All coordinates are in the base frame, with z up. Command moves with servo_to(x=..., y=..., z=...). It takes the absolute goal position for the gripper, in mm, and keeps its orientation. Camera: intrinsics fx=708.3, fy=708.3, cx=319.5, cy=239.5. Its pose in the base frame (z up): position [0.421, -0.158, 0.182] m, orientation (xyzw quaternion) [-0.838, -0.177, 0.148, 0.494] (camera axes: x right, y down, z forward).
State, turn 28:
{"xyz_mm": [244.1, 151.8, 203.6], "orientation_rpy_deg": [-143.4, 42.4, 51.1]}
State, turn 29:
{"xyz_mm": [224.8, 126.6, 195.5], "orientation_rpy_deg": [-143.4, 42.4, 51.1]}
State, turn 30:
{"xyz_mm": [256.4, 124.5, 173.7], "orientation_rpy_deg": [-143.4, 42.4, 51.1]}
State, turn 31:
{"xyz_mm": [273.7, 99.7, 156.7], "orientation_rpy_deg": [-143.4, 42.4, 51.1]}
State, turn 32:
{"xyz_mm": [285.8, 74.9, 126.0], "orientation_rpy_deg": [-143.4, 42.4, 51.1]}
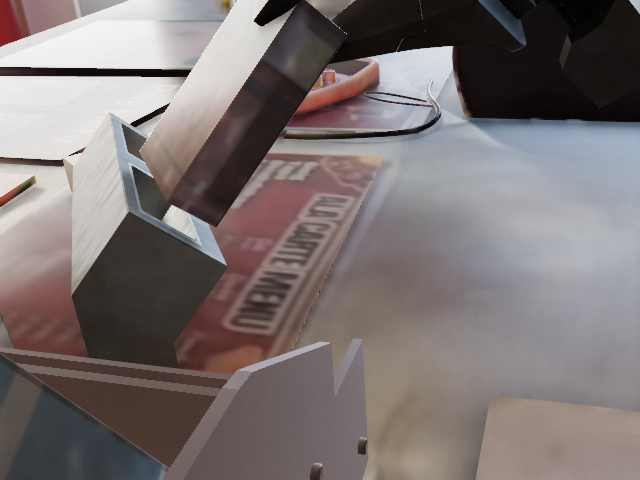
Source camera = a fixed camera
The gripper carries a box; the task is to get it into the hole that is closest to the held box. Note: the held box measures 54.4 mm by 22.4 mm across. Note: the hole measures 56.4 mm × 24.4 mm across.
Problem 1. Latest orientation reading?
[-143.4, 42.4, 51.1]
